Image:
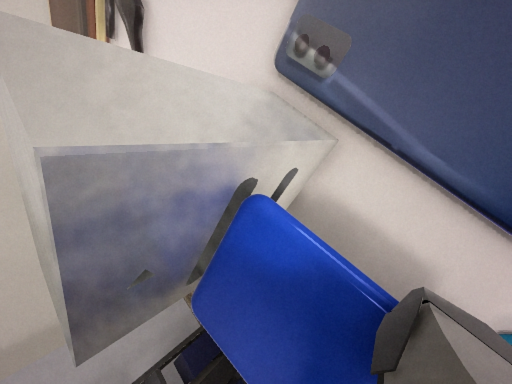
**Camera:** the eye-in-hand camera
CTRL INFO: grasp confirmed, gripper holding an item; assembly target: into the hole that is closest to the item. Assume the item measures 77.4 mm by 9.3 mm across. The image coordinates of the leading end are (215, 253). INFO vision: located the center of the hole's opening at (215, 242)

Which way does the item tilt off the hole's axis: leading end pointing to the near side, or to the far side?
Far side

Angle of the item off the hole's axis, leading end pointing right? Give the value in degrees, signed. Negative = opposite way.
-6

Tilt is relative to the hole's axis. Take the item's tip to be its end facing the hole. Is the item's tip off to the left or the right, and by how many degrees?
The left, 6°

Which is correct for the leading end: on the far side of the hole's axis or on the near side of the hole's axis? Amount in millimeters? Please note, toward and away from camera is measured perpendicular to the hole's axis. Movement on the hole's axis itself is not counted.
0.1 mm to the near side

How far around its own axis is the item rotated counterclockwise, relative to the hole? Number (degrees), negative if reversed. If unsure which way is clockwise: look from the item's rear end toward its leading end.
-7
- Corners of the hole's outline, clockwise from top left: (240, 180), (262, 175), (201, 277), (183, 288)
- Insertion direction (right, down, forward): [-0.65, -0.67, 0.36]
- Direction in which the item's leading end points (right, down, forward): [-0.72, -0.59, 0.35]
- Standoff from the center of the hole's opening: 4.1 mm
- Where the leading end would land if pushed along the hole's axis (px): (210, 246)
